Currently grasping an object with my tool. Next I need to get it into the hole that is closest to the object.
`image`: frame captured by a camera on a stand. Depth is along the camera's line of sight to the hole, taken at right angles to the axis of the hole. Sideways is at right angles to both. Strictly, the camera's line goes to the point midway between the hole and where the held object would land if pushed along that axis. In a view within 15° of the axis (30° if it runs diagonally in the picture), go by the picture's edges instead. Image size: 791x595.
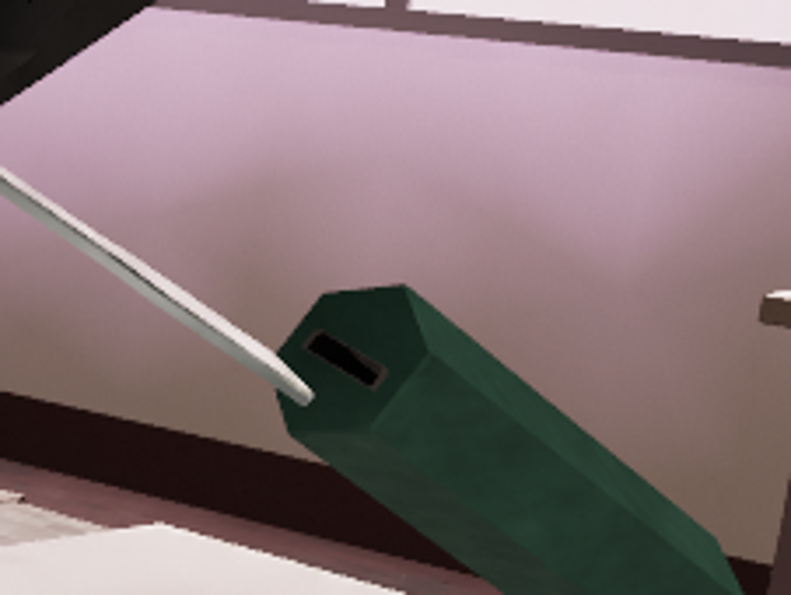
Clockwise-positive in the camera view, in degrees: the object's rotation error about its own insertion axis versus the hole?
10°

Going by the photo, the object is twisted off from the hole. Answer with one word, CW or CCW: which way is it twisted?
CW

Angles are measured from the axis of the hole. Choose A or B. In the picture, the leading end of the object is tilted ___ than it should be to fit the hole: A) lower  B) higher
B

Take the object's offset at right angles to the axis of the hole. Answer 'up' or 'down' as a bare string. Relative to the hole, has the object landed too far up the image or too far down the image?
down

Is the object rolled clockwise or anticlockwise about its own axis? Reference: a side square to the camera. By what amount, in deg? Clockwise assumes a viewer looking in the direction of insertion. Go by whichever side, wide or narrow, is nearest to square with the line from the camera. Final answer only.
8° clockwise

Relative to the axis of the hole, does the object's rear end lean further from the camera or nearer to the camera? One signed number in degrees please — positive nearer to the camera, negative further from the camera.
-3

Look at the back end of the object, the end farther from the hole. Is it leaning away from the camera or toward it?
Away
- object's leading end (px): (296, 385)
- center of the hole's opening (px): (344, 358)
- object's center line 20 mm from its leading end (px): (132, 271)
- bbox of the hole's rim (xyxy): [307, 334, 381, 386]
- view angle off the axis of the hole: 46°
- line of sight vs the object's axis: 49°
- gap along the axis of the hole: 3.1 mm
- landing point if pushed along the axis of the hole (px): (318, 402)
